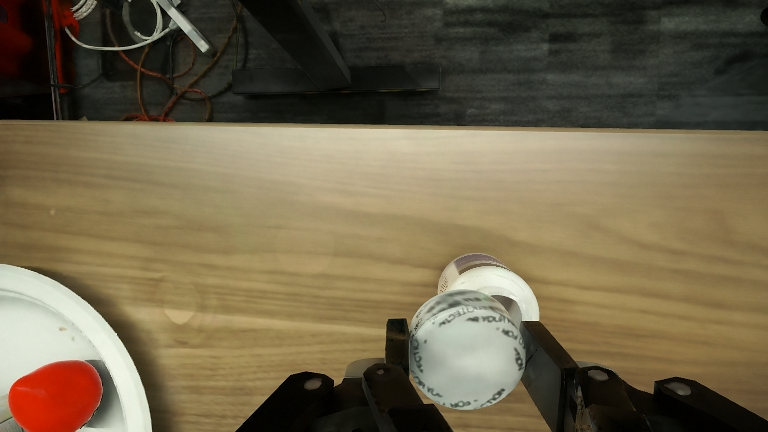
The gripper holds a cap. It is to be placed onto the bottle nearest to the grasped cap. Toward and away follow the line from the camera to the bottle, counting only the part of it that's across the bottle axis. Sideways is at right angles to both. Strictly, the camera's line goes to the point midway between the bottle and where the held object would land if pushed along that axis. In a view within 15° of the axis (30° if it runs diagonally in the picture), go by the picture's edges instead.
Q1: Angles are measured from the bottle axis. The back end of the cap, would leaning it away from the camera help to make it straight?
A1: No
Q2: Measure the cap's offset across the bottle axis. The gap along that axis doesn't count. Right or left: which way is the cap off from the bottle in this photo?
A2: It's off to the left.
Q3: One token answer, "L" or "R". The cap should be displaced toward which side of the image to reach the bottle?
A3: R
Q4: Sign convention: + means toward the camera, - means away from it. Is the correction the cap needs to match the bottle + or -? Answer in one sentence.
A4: The correction is -.
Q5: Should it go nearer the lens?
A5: No
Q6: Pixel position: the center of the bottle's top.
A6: (496, 327)
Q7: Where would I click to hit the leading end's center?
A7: (460, 335)
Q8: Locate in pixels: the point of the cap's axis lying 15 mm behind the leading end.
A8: (467, 358)
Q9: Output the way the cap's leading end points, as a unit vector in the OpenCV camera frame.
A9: [0.01, -0.25, 0.97]
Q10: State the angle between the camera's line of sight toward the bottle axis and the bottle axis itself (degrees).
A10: 17.7°
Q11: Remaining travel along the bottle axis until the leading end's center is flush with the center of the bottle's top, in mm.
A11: 27.8 mm
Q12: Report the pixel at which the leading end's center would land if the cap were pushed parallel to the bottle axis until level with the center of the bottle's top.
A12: (455, 316)
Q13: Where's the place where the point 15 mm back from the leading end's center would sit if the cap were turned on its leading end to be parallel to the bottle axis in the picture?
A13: (463, 348)
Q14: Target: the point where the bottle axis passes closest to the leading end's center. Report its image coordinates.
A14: (508, 348)
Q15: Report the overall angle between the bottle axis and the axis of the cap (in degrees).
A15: 13.4°
